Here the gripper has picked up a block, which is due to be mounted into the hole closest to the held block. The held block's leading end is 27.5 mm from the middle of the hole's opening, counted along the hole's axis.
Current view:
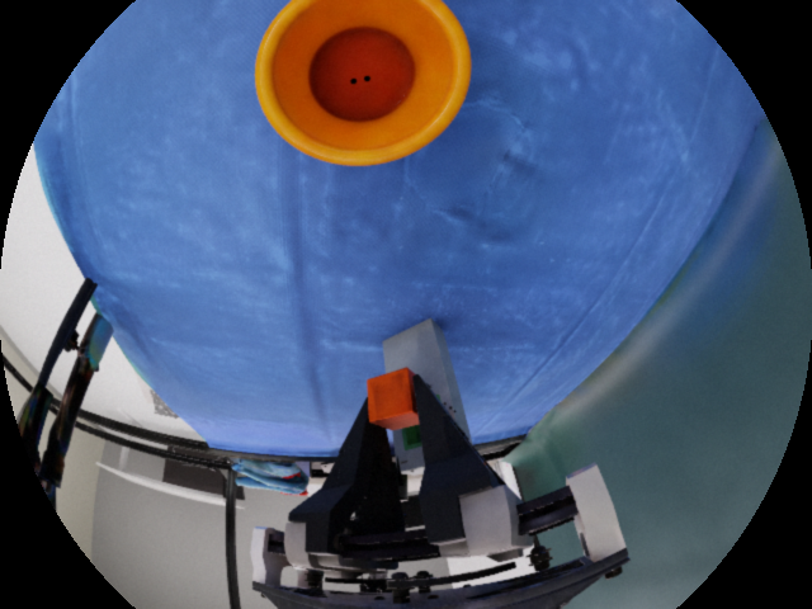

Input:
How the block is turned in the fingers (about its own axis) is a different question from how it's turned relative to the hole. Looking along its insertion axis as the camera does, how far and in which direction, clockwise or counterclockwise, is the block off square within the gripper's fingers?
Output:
It's 5° clockwise off square in the fingers.

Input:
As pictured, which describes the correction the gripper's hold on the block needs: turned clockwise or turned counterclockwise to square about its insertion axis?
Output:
It needs to be turned counterclockwise.

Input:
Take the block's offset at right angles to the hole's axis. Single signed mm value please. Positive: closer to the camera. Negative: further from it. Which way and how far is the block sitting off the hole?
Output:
3.3

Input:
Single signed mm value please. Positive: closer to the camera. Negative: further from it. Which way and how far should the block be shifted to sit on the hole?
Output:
-3.3

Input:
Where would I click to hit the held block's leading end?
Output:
(408, 406)

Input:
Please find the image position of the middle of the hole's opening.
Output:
(422, 422)

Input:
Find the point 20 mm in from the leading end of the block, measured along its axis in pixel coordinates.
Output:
(392, 397)

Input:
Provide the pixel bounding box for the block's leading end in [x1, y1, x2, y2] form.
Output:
[387, 381, 431, 431]

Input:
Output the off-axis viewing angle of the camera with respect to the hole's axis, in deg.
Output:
31°

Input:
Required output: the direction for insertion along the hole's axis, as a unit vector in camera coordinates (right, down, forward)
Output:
[0.51, 0.55, 0.66]

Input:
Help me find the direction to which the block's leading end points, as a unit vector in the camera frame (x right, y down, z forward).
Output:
[0.44, 0.54, 0.72]

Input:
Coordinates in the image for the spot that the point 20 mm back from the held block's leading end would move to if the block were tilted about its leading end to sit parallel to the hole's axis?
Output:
(389, 396)

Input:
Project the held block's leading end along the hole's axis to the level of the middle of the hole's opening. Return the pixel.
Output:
(429, 417)

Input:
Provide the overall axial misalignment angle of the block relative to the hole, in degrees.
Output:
5°
